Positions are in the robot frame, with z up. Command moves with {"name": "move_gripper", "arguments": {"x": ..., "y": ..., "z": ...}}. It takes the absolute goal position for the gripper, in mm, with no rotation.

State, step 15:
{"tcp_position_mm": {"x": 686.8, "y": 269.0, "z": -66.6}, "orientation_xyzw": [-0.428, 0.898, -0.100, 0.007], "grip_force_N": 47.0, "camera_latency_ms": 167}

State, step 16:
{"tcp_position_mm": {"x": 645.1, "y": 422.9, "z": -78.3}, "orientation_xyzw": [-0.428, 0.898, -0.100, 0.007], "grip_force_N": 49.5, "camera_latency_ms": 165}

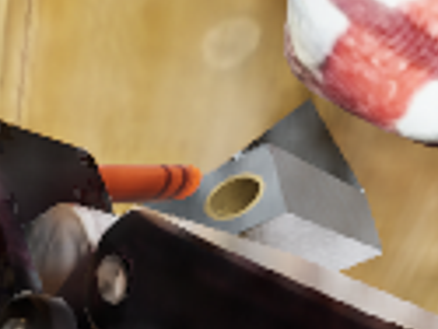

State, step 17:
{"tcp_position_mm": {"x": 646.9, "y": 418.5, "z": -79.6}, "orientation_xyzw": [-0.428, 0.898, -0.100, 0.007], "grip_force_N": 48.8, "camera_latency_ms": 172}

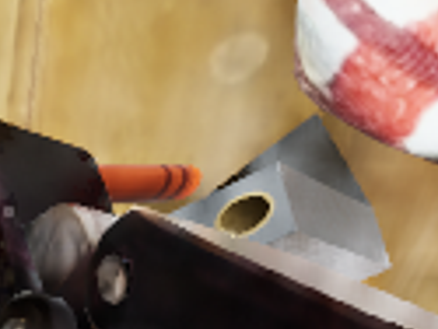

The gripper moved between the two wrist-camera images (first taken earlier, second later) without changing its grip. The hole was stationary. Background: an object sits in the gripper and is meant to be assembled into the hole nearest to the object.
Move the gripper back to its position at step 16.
{"name": "move_gripper", "arguments": {"x": 645.1, "y": 422.9, "z": -78.3}}

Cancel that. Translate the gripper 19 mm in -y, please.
{"name": "move_gripper", "arguments": {"x": 646.9, "y": 399.5, "z": -79.6}}
